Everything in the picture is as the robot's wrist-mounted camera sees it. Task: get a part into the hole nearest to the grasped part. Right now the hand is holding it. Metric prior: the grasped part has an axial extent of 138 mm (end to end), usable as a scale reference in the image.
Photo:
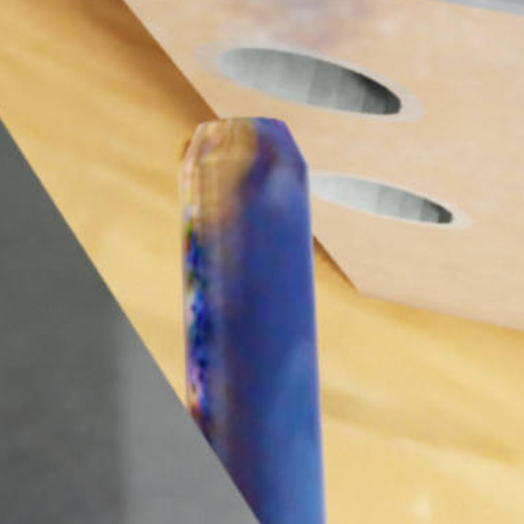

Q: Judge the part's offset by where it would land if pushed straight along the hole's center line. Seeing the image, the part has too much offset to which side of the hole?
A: The left
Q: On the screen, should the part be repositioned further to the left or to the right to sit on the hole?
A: It should be repositioned further to the right.
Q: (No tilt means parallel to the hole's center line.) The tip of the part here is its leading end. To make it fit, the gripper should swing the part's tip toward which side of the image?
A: Right
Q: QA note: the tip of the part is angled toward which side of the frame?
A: Left
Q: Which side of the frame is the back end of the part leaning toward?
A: Right
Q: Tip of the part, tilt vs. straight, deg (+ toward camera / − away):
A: 4.8°
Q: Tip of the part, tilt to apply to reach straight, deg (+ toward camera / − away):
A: -4.8°
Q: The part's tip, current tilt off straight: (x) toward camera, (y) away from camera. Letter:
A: x
